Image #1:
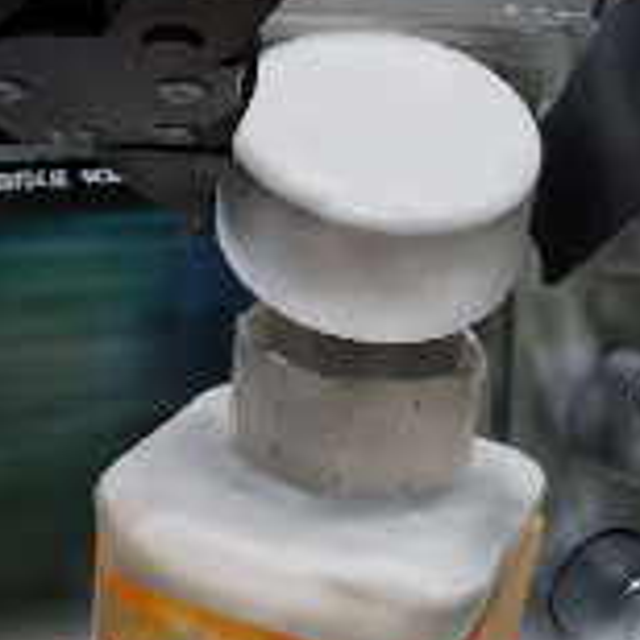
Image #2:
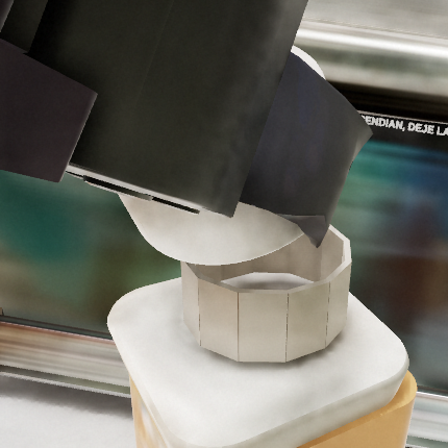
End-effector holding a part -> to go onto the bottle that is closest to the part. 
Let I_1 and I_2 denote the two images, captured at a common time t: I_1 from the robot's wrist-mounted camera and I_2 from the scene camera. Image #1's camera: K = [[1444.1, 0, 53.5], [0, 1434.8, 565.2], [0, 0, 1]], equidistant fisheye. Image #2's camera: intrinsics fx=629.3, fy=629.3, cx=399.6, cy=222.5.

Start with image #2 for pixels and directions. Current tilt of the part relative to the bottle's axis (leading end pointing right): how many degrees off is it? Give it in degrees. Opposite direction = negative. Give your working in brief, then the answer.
Leading end at (243, 183)
10 mm back along its center line: (227, 147)
If it were straight, that would be at (243, 136)
The difference has a component of 15.4 px left
At about 5.4 px/mm, that's 15.4 / 5.4 = 2.9 mm
Its top leans asin(2.9 / 10) = 17° that way, so its leading end points right
Answer: 17
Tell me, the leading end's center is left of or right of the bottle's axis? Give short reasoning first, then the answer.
Leading end at (243, 183), bottle at (268, 247)
Gap along the axis ≈ 17.1 mm
Pushed straight on, it lands at (243, 257)
Its miss has a component of 25.5 px left
Scale that way ≈ 4.73 px/mm
Offset = 25.5 / 4.73 = 5.4 mm
Answer: Left
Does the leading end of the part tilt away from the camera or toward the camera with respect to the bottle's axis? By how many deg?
Away, 20°
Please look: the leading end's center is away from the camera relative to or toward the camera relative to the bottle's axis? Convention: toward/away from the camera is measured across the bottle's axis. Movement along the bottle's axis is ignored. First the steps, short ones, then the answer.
Image #2: leading end at (243, 183), bottle at (268, 247)
Image #1: leading end at (368, 235), bottle at (362, 335)
Let g be the gap along the axis, d the offset away from image #2's camera, and s the offset to the right in image #2
s ≈ -5.4 mm
In image #2 it looks 12.8 mm out along the axis: 0.87 g + 0.5 d + 0.01 s = 12.8
In image #1 it looks -0.8 mm across the axis (right is positive): -0.73 d + 0.68 s = -0.8
Solving: g = 17.0 mm, d = -3.9 mm
Answer: Toward
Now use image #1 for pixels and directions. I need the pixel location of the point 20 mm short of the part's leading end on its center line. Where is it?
(387, 122)
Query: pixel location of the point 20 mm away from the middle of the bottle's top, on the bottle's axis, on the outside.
(377, 204)
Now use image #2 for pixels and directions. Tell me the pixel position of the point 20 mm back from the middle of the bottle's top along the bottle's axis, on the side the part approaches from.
(270, 163)
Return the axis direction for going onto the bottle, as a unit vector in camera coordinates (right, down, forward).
[-0.11, 0.88, 0.45]
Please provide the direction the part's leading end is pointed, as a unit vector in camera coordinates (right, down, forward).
[0.11, 0.65, 0.75]
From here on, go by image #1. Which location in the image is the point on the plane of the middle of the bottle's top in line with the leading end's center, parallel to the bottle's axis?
(354, 350)
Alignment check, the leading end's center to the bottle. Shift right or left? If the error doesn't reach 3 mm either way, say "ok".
ok
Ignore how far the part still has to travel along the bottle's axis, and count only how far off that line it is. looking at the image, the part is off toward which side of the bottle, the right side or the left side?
the left side
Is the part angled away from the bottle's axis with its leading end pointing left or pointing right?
Left
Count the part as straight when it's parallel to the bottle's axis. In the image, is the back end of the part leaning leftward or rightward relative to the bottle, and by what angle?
Rightward, 3°
